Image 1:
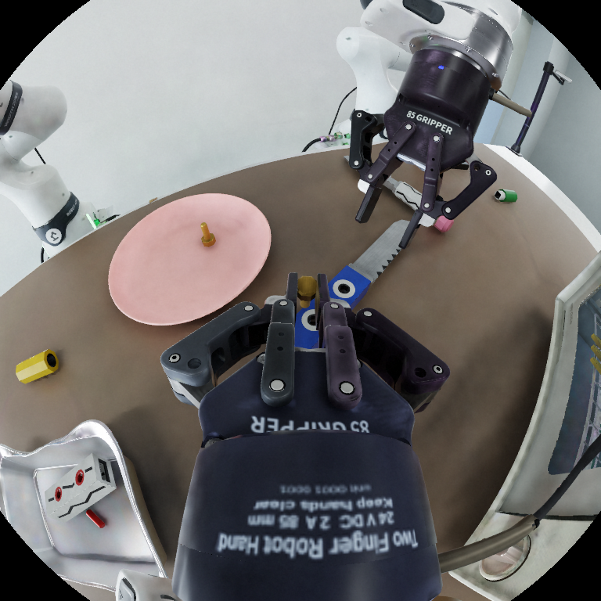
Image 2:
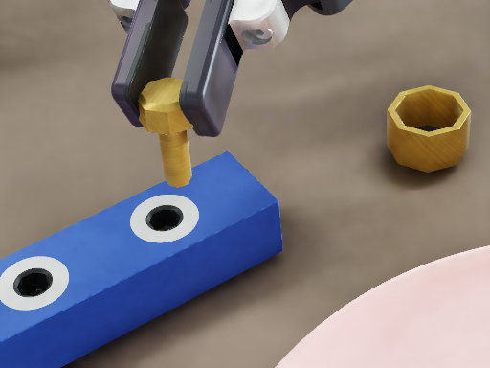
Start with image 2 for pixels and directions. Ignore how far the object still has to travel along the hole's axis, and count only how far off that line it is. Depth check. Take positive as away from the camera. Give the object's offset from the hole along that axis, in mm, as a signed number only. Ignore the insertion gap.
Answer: -7
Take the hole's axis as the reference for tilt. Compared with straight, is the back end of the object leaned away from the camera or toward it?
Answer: Away from the camera
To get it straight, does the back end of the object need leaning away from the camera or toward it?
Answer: Toward the camera
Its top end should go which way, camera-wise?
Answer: Toward the camera.
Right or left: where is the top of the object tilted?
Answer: right
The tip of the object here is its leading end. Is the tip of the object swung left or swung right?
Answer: It's swung left.
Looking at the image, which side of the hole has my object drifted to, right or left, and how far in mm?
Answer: Right, 6 mm
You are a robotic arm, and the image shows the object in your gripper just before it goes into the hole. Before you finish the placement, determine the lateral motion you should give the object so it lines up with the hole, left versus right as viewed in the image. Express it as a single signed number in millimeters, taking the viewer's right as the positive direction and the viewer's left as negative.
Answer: -6 mm
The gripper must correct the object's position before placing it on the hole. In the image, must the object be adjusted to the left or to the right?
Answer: To the left
